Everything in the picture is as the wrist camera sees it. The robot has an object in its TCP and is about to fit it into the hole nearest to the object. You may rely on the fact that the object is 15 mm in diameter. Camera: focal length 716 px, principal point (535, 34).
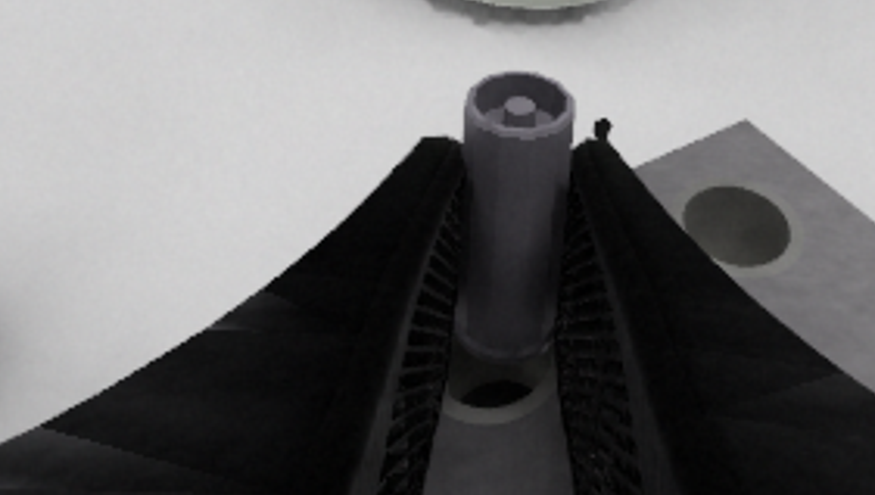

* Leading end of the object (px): (506, 316)
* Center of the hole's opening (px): (491, 347)
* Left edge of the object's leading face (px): (451, 319)
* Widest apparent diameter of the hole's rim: 125 px
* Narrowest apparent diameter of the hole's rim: 111 px
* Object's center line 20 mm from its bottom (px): (513, 208)
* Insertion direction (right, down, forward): [0.02, 0.83, 0.55]
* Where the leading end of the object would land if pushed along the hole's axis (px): (506, 326)
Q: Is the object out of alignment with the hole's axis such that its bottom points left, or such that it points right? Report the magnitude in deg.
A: 5 degrees left
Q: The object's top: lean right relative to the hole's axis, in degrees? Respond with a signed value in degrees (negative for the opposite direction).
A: 5
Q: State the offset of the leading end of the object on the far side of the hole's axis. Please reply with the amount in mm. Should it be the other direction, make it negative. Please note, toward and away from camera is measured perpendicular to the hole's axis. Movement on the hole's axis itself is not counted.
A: 3
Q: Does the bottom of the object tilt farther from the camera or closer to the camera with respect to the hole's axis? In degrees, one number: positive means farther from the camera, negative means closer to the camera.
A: -3
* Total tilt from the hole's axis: 6 degrees
